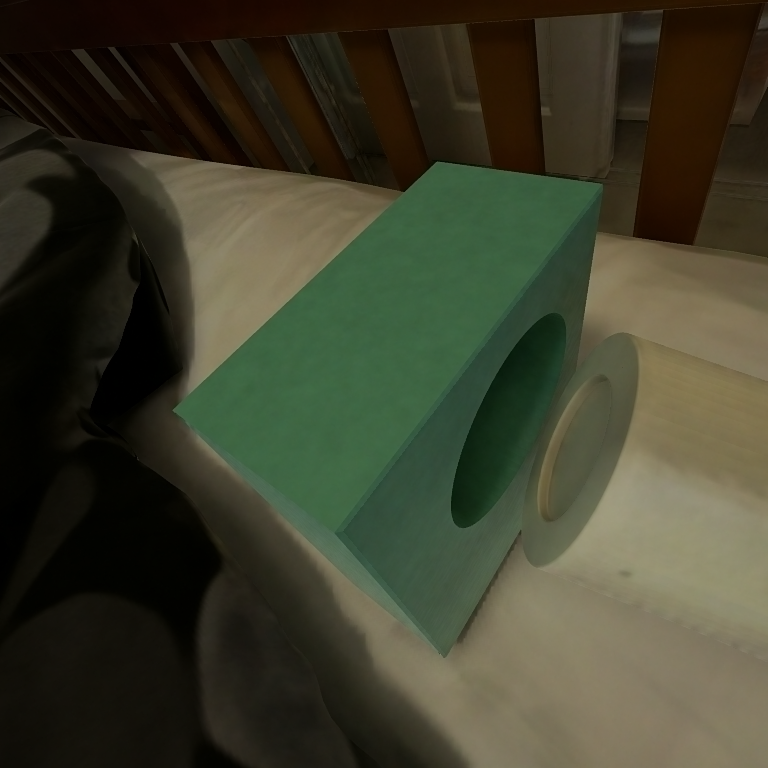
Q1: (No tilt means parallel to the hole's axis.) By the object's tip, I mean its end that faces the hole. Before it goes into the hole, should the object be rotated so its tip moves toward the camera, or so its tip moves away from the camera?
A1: It should be rotated so its tip moves away from the camera.
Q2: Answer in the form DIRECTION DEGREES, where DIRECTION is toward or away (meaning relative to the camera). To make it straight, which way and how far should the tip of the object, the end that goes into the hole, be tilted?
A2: away 25
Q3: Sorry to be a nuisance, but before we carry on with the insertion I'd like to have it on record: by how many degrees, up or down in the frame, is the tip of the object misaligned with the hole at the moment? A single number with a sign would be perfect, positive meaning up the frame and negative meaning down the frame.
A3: -3°
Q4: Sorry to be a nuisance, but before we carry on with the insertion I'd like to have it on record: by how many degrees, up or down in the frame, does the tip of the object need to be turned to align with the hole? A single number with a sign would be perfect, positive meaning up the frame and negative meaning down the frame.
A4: +3°
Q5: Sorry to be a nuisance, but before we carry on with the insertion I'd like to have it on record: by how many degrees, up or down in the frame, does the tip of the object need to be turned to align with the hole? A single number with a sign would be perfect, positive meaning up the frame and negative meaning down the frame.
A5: +3°
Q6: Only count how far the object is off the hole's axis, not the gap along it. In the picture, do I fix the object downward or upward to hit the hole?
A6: Fix it downward in the picture.
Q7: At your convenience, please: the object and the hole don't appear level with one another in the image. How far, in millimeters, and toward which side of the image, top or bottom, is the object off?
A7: Toward the top, 0.6 mm
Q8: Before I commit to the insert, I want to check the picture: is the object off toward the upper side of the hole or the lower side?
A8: It's off toward the upper side in the picture.
